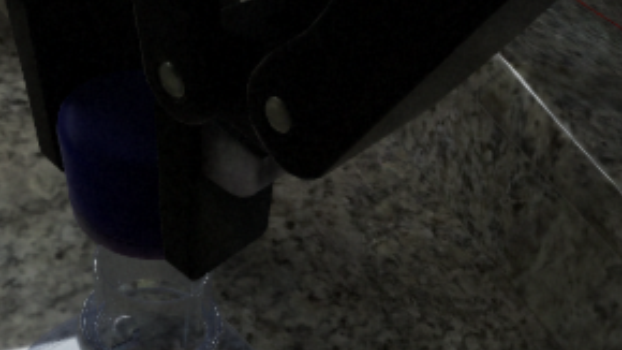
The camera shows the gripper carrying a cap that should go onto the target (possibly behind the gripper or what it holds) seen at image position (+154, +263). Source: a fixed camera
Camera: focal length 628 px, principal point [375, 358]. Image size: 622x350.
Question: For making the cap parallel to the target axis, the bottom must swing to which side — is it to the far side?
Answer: No
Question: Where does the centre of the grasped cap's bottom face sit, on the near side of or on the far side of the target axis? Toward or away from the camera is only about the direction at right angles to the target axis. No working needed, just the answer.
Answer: Far side
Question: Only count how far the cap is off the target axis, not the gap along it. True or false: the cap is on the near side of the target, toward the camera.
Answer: False
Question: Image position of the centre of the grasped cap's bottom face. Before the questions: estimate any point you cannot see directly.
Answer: [153, 203]
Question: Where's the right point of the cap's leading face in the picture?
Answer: [229, 206]
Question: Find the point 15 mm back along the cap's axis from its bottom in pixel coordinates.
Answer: [149, 145]
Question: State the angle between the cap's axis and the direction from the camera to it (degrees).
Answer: 45
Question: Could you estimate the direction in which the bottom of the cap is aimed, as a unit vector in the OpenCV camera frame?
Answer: [-0.24, 0.52, 0.82]
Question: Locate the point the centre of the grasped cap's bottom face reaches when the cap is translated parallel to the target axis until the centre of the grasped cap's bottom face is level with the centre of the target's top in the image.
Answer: [153, 249]
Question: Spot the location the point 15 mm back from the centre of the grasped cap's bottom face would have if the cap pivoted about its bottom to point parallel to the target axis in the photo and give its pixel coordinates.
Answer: [153, 141]
